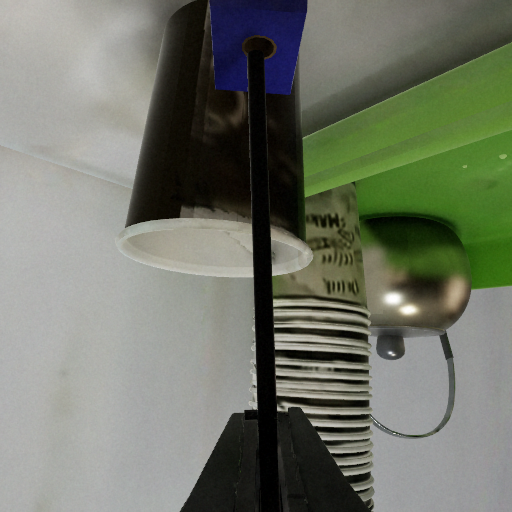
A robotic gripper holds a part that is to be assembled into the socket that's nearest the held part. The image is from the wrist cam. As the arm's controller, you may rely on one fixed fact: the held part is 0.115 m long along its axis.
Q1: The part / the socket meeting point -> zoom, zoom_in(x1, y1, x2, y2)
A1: zoom_in(130, 0, 340, 210)
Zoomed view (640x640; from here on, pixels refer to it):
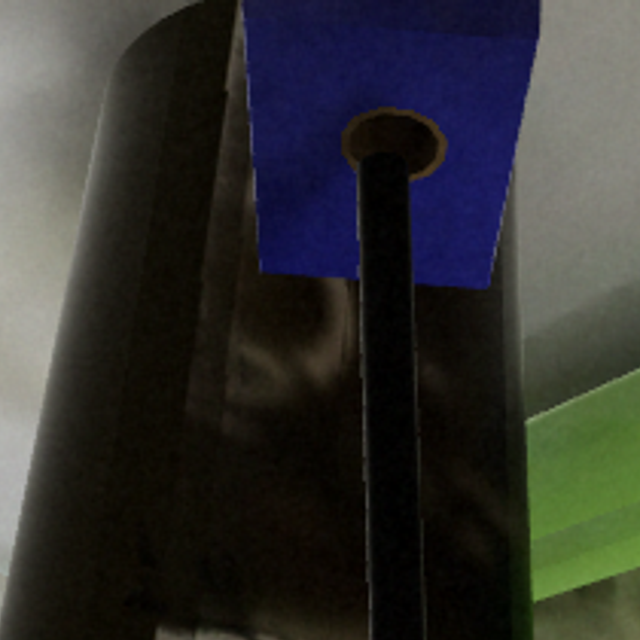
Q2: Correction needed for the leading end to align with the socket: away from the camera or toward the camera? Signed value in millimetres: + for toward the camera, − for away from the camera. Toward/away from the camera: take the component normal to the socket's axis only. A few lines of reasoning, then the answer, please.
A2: Leading end at (382, 168), socket at (393, 146)
Gap along the axis ≈ 6.9 mm
Pushed straight in, it lands at (387, 94)
Its miss has a component of 51.2 px toward the camera
Scale that way ≈ 8.67 px/mm
Offset = 51.2 / 8.67 = 5.9 mm
=> -5.9
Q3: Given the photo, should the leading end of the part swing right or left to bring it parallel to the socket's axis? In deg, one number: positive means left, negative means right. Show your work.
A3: Leading end at (382, 168)
30 mm back along its center line: (394, 531)
If it were straight, that would be at (360, 515)
The difference has a component of 34.8 px right
At about 13.36 px/mm, that's 34.8 / 13.36 = 2.6 mm
Its tail end leans asin(2.6 / 30) = 5° that way, so its leading end points left
=> -5
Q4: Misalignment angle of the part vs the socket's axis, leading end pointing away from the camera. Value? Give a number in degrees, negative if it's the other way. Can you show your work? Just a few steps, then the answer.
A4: Leading end at (382, 168)
30 mm back along its center line: (394, 531)
If it were straight, that would be at (360, 515)
The difference has a component of 16.8 px away from the camera
At about 5.77 px/mm, that's 16.8 / 5.77 = 2.9 mm
Its tail end leans asin(2.9 / 30) = 6° that way, so its leading end points toward the camera
=> -6
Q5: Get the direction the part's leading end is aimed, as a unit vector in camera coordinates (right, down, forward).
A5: [-0.03, -0.99, 0.15]
